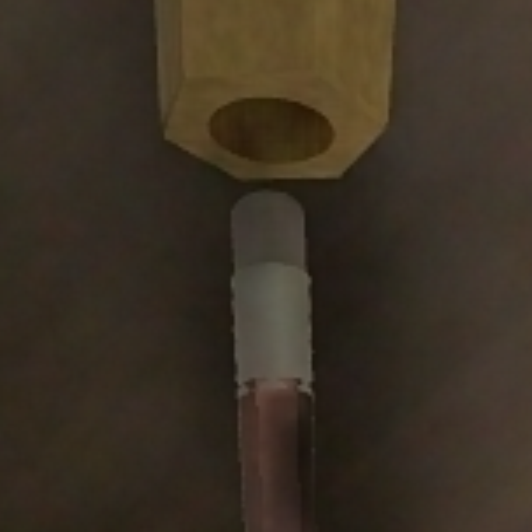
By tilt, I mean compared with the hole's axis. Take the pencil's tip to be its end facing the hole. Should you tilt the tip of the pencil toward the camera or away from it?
toward
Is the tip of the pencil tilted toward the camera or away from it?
away
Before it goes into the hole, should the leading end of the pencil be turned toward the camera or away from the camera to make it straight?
toward
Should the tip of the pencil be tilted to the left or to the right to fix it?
The tip should be tilted to the right.
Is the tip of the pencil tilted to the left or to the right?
The tip is tilted to the left.
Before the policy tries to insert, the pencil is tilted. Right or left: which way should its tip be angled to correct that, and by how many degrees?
Right, 3.2 degrees
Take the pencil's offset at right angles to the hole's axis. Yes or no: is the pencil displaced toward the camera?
No
